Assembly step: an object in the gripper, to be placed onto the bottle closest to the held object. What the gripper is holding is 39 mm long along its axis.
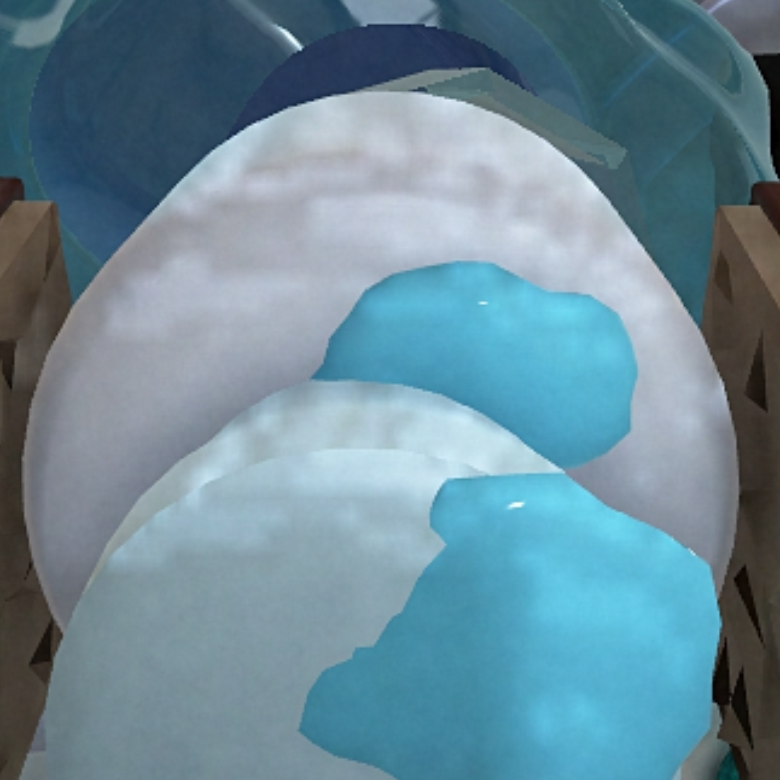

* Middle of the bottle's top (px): (460, 283)
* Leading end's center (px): (386, 363)
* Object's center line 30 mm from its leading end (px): (373, 609)
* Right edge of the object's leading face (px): (659, 368)
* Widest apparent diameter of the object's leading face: 544 px
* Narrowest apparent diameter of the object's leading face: 520 px
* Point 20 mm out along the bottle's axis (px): (542, 348)
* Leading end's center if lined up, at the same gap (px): (473, 294)
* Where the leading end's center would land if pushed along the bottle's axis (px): (376, 349)
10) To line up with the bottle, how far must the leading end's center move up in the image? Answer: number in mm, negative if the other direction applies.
3.9
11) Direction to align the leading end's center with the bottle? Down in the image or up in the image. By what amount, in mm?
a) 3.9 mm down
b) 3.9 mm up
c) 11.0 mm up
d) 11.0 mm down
b
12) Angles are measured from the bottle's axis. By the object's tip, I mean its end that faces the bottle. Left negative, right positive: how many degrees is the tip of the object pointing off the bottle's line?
9°
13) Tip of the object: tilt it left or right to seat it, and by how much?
Left by 9°
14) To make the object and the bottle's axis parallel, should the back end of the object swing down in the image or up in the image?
Up
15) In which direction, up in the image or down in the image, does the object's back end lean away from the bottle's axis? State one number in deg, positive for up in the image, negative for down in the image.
-5
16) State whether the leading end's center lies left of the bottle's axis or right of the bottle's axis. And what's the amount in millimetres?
Left, 5.0 mm
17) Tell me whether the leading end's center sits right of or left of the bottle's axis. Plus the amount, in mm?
Left, 5.0 mm
